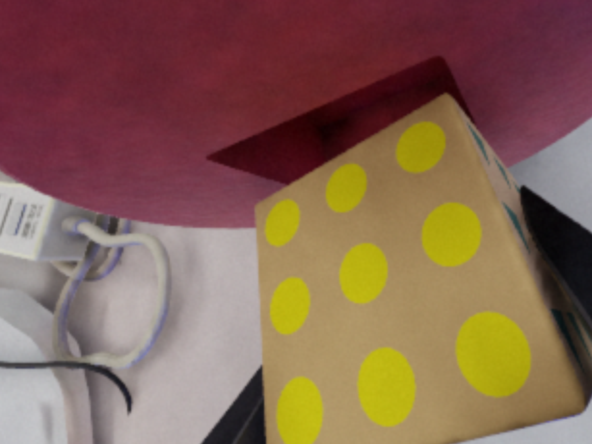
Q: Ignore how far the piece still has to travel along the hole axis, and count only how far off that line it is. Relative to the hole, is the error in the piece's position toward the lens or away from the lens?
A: Away from the lens
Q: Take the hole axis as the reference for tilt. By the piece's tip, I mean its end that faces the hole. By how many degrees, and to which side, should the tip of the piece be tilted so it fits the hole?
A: 2° to the right
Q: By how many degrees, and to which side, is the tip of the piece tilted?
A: 2° to the left
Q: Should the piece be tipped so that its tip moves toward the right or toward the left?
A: Its tip should move toward the right.
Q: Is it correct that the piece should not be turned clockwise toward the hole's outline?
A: No
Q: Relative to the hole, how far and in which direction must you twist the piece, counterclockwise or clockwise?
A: Twist it 7° clockwise.
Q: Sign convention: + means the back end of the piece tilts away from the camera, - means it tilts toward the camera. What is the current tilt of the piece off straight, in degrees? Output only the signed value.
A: -11
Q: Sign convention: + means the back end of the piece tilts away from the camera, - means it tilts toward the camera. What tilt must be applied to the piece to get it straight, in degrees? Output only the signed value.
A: +11
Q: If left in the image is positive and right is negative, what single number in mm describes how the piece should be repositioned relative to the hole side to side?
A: +6.0 mm
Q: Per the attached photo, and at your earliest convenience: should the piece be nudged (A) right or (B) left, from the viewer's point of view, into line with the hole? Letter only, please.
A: B
